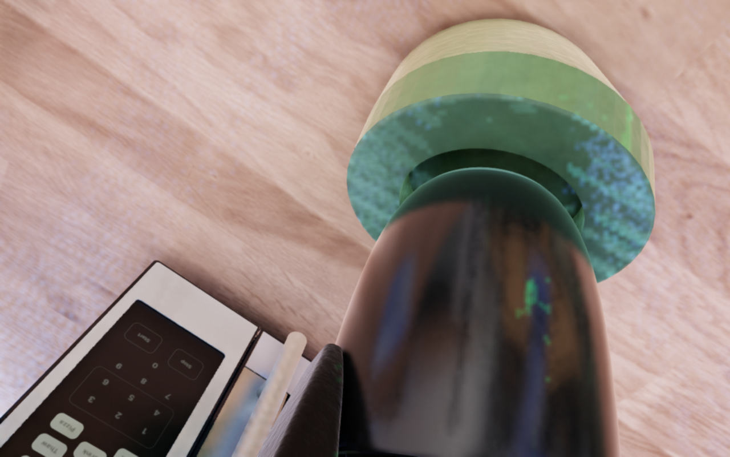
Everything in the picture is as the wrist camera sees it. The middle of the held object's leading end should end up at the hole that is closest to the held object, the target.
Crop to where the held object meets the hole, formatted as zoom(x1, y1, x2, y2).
zoom(280, 7, 730, 457)
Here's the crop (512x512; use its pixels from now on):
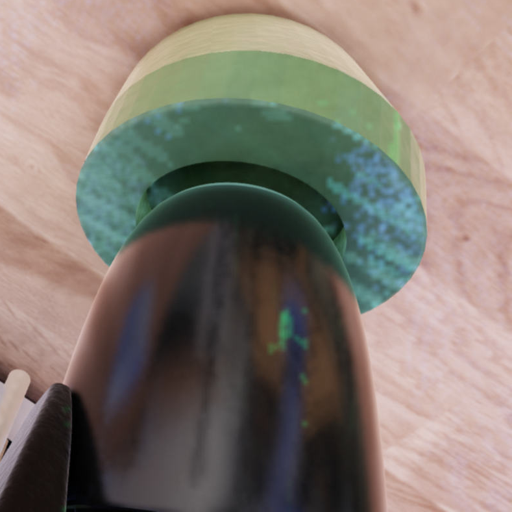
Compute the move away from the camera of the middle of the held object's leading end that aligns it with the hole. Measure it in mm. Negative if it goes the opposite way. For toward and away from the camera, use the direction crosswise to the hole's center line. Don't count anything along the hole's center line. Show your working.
Leading end at [231, 242], hole at [235, 238]
Gap along the axis ≈ 6.8 mm
Pushed straight in, it lands at [235, 227]
Its miss has a component of 10.8 px towards the camera
Scale that way ≈ 1.88 px/mm
Offset = 10.8 / 1.88 = 5.7 mm
So: +5.7
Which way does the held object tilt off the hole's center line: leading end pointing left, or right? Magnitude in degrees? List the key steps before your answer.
Leading end at [231, 242]
50 mm back along its center line: [216, 376]
If it were straight, that would be at [203, 373]
The difference has a component of 13.2 px right
At about 3.57 px/mm, that's 13.2 / 3.57 = 3.7 mm
Its rear end leans asin(3.7 / 50) = 4° that way, so its leading end points left
So: left, 4°
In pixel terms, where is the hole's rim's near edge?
[251, 163]
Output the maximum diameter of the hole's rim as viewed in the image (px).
212 px
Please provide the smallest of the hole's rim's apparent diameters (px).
134 px
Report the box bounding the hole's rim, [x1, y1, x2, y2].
[135, 161, 346, 298]
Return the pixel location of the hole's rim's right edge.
[342, 259]
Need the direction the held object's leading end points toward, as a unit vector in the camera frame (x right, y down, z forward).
[0.22, -0.78, 0.59]
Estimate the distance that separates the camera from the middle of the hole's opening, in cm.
21.6 cm
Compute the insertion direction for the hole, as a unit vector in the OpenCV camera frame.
[0.29, -0.77, 0.57]
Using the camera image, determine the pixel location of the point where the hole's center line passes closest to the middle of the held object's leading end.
[232, 253]
